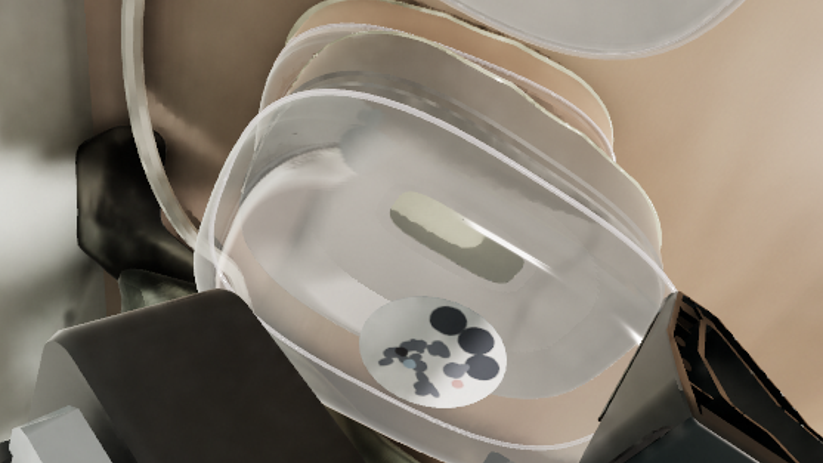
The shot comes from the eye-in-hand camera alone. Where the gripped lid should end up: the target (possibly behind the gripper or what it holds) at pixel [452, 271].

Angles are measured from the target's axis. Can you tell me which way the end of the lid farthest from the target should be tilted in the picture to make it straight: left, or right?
Right
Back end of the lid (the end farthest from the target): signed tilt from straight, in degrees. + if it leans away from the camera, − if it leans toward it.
-2.1°
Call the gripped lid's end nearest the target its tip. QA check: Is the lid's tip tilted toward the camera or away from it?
The tip is tilted 2.1° away from the camera.
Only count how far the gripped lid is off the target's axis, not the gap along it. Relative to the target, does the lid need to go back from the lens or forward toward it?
Back from the lens, 1.8 mm.
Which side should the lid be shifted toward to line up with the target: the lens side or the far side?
the far side
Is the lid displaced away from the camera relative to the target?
No
